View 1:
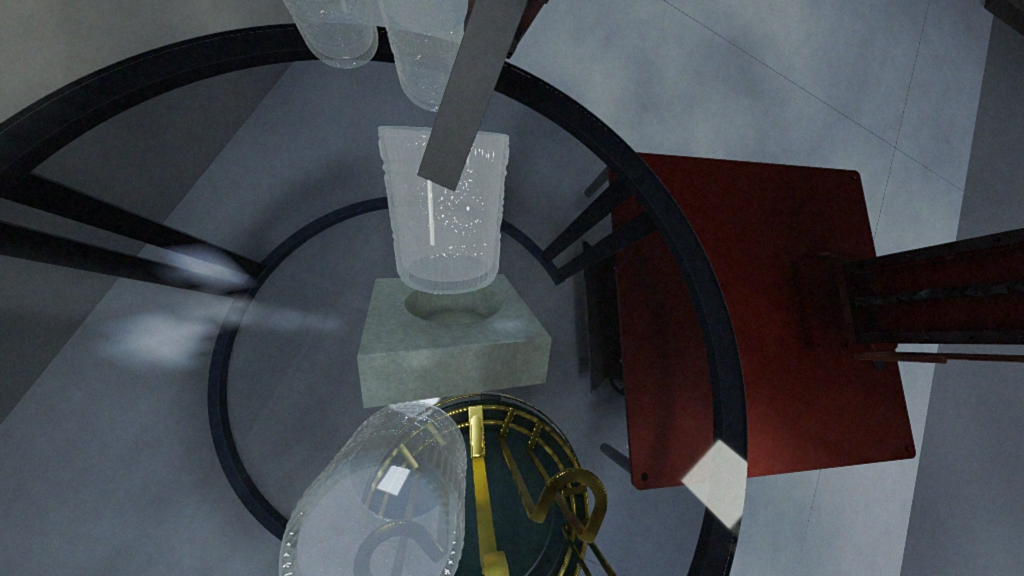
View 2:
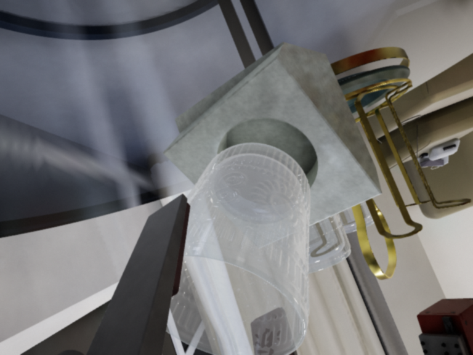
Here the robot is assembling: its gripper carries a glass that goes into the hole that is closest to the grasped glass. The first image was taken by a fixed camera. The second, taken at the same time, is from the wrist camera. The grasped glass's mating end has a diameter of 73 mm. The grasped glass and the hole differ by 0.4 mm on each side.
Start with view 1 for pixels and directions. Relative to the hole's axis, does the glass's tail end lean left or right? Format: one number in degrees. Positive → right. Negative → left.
-1

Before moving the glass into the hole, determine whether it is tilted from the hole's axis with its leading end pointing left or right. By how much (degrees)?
1° right

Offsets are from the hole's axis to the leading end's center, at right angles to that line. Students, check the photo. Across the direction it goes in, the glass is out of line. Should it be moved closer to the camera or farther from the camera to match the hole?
Farther

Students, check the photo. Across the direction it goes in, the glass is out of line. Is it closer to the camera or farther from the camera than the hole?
Closer

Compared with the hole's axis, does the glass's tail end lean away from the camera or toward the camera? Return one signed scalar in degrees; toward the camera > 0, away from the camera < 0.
+1
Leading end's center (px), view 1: (449, 275)
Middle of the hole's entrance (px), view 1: (455, 300)
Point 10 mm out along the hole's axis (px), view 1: (455, 288)
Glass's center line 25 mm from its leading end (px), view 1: (448, 242)
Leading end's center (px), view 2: (257, 185)
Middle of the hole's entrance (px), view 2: (265, 165)
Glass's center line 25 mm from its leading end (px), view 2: (249, 209)
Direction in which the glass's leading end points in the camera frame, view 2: [0.24, -0.56, 0.79]
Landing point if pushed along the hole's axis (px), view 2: (262, 169)
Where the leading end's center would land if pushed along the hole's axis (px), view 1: (449, 301)
